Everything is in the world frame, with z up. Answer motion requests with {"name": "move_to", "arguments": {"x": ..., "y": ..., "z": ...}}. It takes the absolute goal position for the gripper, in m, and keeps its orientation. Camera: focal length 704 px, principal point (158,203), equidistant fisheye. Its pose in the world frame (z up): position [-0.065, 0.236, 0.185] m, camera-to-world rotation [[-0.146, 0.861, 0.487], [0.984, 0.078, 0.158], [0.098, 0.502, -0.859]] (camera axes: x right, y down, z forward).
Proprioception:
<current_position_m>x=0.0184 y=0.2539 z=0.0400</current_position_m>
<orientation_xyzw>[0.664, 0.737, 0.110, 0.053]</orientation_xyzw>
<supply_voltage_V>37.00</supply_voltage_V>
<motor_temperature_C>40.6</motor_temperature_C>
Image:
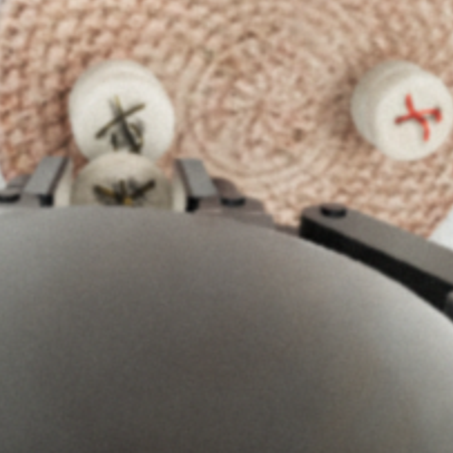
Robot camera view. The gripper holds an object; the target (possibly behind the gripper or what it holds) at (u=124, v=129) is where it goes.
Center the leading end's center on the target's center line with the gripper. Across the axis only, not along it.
{"name": "move_to", "arguments": {"x": 0.0025, "y": 0.2531, "z": 0.0400}}
